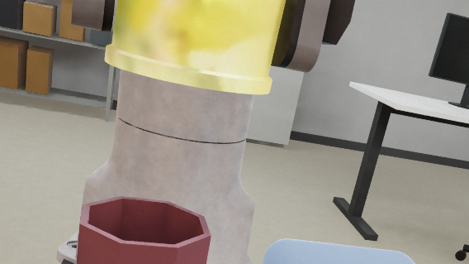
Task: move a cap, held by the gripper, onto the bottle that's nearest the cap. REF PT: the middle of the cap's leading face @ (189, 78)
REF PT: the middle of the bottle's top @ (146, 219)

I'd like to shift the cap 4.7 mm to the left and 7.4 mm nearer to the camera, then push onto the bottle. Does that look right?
Yes. It's already straight, so go ahead.
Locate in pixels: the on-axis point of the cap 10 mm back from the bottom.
(197, 26)
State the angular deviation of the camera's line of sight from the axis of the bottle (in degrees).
68°
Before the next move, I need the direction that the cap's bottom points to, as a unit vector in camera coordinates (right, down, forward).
[-0.22, 0.91, 0.35]
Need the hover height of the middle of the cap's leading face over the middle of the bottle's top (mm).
29.1 mm
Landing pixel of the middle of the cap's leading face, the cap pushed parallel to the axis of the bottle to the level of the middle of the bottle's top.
(170, 209)
